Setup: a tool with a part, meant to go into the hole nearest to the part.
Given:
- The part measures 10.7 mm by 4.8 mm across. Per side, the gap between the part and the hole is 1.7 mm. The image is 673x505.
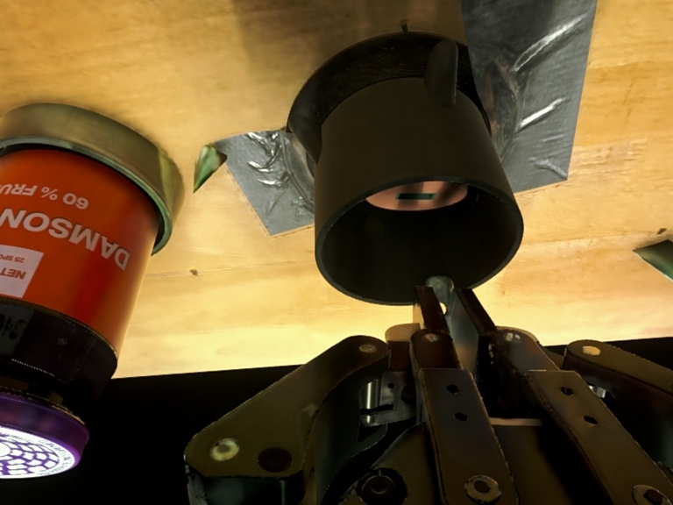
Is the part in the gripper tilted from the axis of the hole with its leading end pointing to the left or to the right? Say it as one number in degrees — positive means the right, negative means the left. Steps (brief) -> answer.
Leading end at (438, 276)
10 mm back along its center line: (439, 302)
If it were straight, that would be at (439, 302)
The difference has a component of 0.2 px to the left
At about 2.65 px/mm, that's 0.2 / 2.65 = 0.1 mm
Its rear end leans asin(0.1 / 10) = 1° that way, so its leading end points to the right
Answer: 1
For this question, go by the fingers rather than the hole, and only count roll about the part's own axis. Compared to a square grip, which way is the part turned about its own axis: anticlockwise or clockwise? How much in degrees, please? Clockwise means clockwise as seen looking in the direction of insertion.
anticlockwise, 24 degrees
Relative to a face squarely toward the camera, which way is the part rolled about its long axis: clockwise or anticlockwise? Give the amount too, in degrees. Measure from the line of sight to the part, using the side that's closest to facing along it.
anticlockwise, 13 degrees
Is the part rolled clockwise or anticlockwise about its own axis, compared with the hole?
anticlockwise
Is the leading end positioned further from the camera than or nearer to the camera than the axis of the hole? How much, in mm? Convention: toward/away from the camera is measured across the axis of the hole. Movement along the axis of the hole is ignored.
nearer, 3.1 mm
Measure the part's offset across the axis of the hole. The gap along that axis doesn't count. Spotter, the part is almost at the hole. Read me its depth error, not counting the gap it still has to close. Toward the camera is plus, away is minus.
+3.1 mm
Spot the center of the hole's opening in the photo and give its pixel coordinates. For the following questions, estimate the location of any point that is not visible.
(415, 196)
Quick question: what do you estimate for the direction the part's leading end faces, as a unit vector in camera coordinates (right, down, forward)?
[0.02, -0.98, 0.20]
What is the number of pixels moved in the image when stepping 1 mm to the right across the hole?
2.4
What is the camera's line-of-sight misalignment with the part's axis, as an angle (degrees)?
82 degrees
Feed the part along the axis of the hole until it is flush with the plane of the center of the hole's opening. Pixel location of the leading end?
(435, 193)
